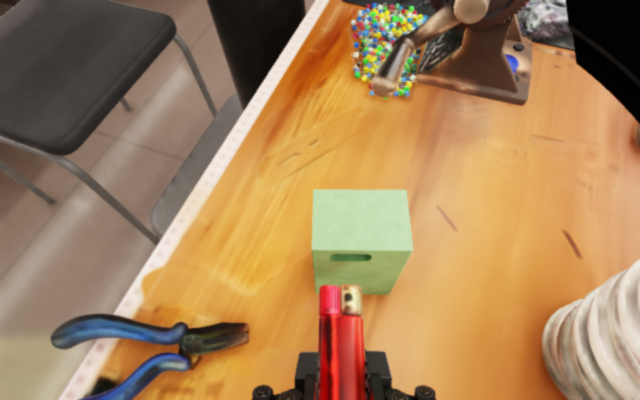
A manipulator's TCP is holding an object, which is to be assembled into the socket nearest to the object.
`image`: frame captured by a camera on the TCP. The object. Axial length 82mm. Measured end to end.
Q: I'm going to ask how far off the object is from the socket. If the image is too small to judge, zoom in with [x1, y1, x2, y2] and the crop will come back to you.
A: [230, 180, 450, 400]
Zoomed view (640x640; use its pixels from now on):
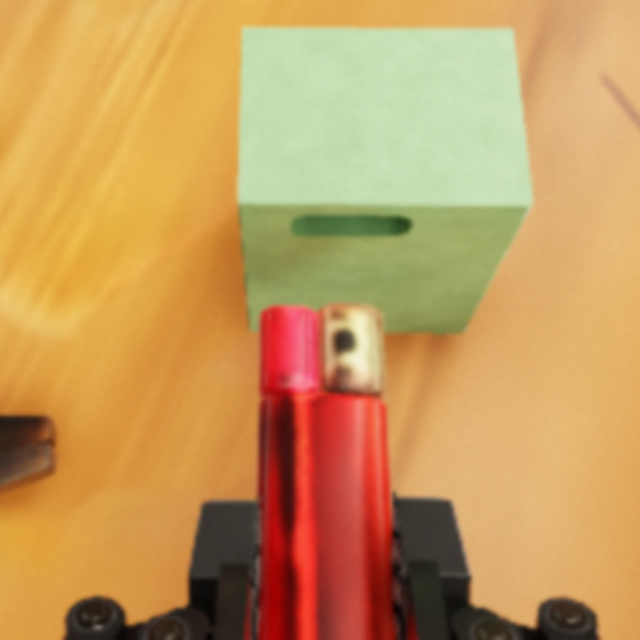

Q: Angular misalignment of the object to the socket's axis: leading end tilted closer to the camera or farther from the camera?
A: Farther
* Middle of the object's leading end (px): (320, 309)
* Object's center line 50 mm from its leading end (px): (325, 630)
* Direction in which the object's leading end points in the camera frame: [0.02, -0.82, 0.58]
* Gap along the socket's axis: 16.0 mm
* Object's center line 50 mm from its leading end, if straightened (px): (324, 633)
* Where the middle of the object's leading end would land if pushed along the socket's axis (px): (319, 223)
